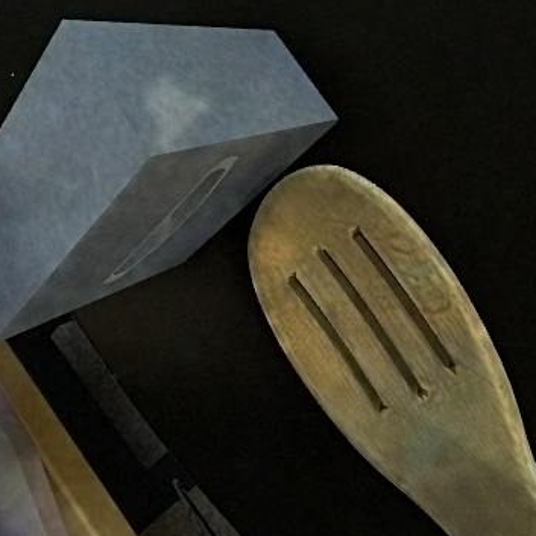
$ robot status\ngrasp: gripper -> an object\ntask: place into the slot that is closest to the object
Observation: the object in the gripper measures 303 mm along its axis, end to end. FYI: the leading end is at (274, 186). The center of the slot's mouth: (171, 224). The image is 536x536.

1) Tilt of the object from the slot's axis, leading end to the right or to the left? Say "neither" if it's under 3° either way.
neither

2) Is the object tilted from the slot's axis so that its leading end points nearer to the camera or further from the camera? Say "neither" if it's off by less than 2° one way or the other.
Further

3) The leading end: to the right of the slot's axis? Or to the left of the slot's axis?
Right

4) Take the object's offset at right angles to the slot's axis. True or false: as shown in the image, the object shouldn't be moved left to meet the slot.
False

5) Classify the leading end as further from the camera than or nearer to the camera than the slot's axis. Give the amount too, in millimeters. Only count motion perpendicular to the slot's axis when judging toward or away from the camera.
Nearer, 2.0 mm

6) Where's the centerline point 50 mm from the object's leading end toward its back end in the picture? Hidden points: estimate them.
(374, 333)

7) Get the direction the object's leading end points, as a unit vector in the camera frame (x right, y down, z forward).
[-0.53, -0.79, 0.32]

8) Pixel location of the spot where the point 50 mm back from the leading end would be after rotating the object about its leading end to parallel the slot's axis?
(374, 332)

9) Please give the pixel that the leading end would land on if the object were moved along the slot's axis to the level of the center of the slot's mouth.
(259, 164)

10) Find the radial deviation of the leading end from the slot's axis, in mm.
31.6 mm
